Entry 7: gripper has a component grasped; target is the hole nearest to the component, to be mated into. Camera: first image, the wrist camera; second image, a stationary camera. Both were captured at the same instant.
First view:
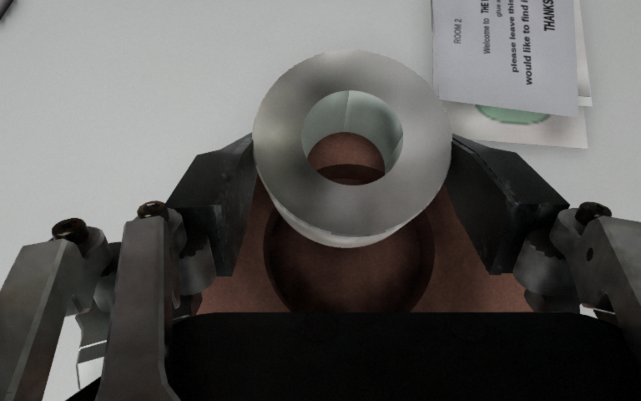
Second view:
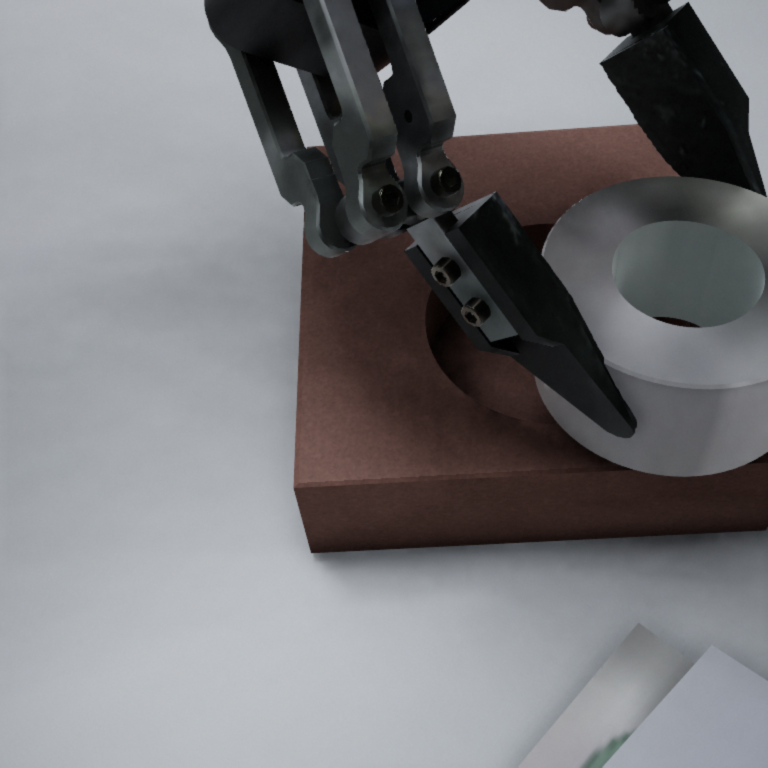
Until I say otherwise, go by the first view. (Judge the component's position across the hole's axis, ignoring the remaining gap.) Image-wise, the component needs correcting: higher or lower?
Lower
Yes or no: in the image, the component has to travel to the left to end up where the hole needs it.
No
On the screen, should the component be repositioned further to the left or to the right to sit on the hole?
It should be repositioned further to the right.
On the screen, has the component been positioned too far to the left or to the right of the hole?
It has been positioned too far to the left.
